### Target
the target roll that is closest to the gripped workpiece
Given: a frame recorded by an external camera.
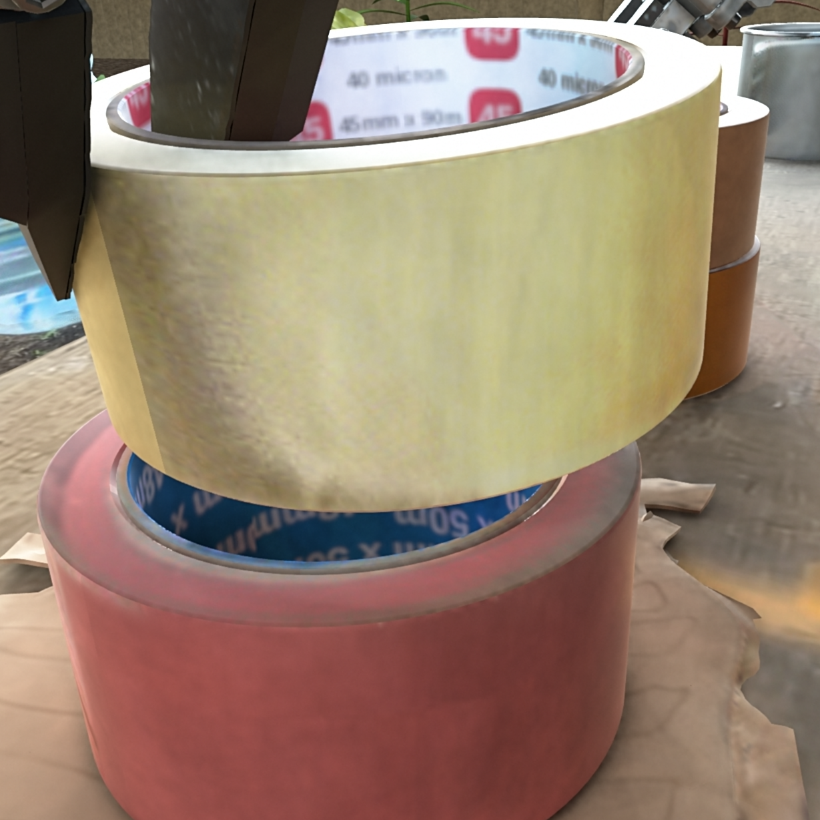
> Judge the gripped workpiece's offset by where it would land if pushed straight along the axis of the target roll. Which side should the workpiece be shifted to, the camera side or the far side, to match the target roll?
The camera side, 6.5 mm.

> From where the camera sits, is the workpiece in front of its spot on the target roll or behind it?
behind

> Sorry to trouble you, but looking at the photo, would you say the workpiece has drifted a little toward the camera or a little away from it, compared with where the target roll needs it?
away

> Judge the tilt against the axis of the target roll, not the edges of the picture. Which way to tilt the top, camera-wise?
Away from the camera.

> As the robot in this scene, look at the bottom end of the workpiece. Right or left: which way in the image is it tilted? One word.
right

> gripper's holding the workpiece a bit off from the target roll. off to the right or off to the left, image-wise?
to the right

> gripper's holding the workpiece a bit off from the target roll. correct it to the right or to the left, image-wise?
to the left

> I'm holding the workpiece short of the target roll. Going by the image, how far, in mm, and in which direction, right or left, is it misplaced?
11.3 mm, right
